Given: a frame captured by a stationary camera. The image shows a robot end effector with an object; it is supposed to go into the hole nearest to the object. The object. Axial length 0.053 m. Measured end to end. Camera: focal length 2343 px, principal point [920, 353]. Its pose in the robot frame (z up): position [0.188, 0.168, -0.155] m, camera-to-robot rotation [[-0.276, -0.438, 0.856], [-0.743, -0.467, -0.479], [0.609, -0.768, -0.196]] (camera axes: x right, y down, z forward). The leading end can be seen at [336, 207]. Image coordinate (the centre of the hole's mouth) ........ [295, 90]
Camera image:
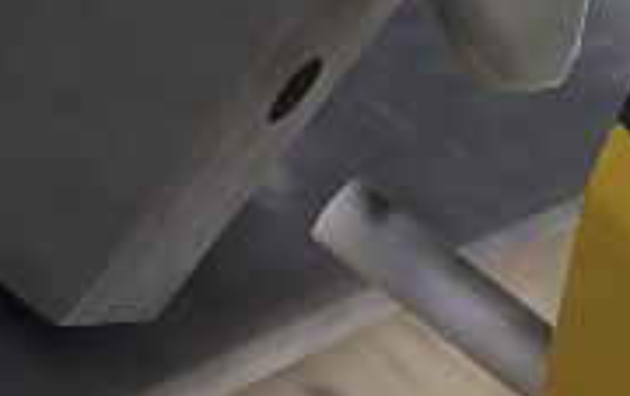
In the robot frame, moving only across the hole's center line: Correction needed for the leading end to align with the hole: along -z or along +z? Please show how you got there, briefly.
Move toward the bottom of the picture ≈ -5.0 mm, along [-0.25, 0.13, -0.96]
Move to the far side ≈ 5.9 mm, along [0.85, -0.45, -0.28]
z: -5.0 × -0.96 + 5.9 × -0.28 = 3.1 mm
Answer: +z

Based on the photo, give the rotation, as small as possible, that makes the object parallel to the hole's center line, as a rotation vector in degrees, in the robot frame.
[0, 0, -1]

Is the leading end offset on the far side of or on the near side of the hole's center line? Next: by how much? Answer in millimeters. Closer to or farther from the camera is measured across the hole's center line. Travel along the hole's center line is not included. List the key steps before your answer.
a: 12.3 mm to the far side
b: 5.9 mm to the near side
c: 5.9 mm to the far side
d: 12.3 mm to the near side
Leading end at [336, 207], hole at [295, 90]
Gap along the axis ≈ 9.4 mm
Pushed straight in, it lands at [237, 129]
Its miss has a component of 20.1 px to the near side
Scale that way ≈ 3.39 px/mm
Offset = 20.1 / 3.39 = 5.9 mm
Answer: b

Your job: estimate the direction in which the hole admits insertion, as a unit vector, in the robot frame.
[0.47, 0.88, 0.00]

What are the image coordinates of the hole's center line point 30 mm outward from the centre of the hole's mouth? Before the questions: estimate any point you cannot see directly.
[600, 329]

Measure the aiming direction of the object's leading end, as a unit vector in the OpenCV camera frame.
[-0.79, -0.61, -0.04]

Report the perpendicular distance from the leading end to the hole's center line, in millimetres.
7.8 mm
